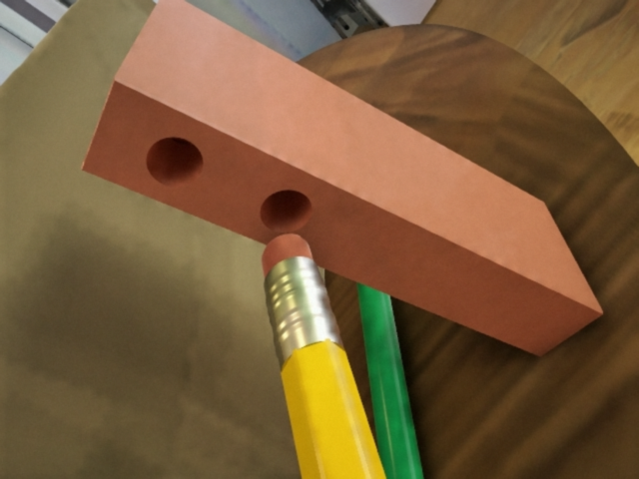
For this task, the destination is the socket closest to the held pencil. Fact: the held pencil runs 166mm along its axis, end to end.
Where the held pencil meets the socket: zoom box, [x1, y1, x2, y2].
[100, 99, 480, 479]
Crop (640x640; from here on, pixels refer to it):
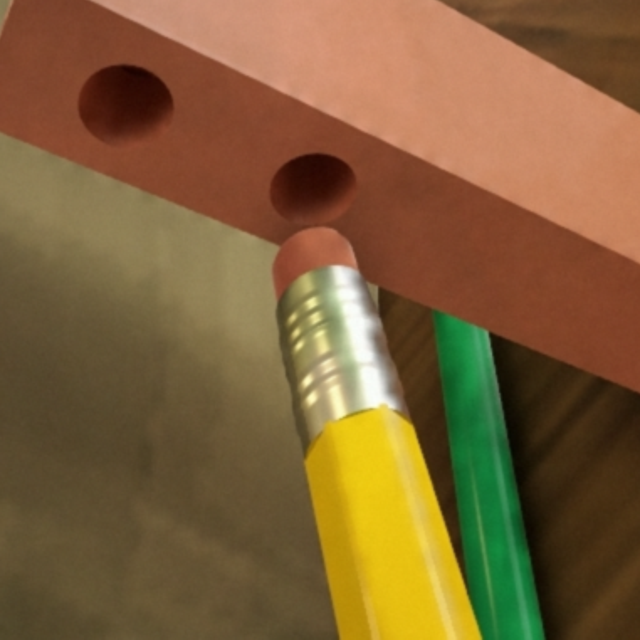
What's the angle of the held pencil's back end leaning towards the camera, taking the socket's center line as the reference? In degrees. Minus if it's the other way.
3
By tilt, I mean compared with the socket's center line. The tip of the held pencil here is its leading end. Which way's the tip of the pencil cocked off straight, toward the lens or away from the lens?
Away
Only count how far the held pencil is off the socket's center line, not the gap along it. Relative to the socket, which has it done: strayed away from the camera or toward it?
toward
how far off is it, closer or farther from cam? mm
closer, 2.6 mm
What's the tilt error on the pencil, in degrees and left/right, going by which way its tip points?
11° left
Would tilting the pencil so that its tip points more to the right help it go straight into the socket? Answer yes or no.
yes
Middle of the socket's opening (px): (313, 190)
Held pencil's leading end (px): (309, 254)
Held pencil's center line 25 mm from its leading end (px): (384, 537)
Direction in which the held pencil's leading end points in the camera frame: [-0.22, -0.63, 0.74]
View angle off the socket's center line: 40°
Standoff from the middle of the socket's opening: 11.1 mm
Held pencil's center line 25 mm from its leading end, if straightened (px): (298, 556)
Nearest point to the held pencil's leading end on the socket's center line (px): (310, 278)
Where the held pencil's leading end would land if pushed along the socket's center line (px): (312, 167)
